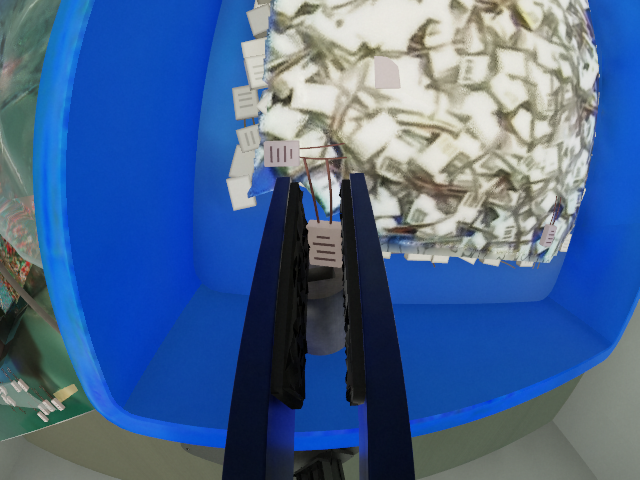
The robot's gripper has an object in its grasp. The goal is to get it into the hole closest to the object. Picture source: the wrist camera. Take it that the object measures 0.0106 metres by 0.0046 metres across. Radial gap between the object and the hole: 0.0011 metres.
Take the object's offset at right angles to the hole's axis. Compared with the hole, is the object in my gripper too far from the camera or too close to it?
It's too far from the camera.

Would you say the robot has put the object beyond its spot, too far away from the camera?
Yes

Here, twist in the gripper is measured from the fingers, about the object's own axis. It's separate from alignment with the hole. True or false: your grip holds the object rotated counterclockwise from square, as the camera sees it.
False

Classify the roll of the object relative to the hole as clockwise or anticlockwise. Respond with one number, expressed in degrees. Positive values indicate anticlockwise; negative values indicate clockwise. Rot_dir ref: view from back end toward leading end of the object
-23

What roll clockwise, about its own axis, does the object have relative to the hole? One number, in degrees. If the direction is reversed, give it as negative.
+23

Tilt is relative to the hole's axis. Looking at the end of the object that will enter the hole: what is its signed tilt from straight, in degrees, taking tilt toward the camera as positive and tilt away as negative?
-3°

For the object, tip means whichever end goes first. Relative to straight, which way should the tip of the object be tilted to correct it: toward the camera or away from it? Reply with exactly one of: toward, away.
toward
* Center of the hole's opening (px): [315, 274]
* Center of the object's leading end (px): [327, 262]
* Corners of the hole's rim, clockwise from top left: [294, 270], [332, 265], [336, 277], [296, 283]
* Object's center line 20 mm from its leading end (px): [323, 207]
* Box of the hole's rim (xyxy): [294, 265, 336, 283]
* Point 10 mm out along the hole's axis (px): [312, 248]
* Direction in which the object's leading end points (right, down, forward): [0.07, 0.82, 0.56]
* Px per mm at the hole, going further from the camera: 1.9
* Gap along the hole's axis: 3.1 mm
